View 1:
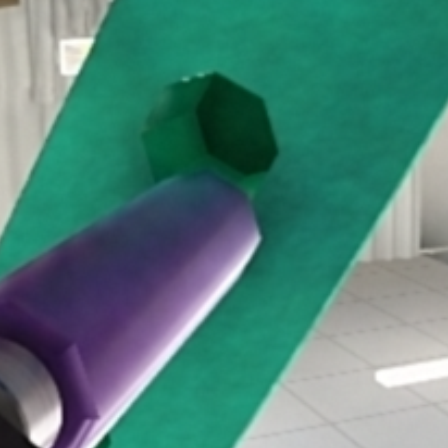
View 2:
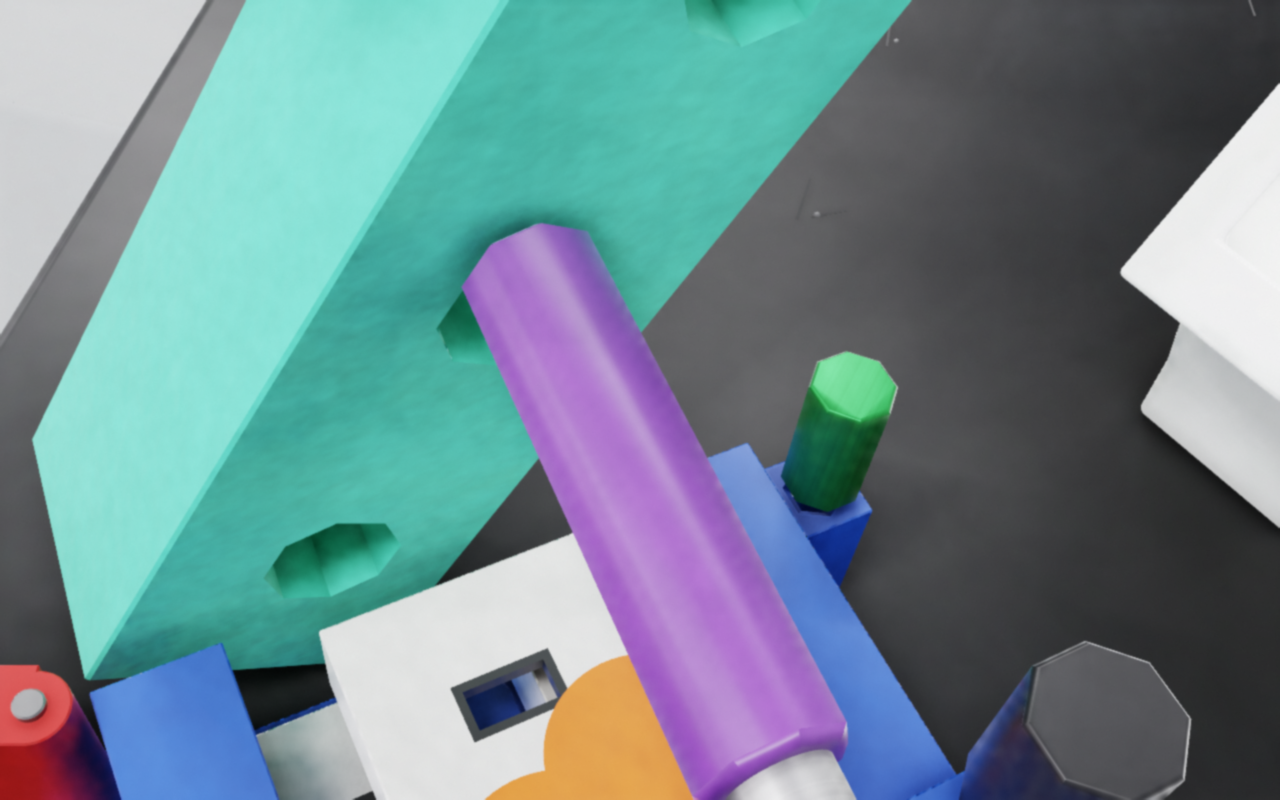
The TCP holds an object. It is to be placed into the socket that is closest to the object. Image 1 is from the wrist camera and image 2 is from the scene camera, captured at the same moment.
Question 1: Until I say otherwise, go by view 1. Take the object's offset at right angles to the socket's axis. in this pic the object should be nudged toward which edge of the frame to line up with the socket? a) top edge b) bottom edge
a
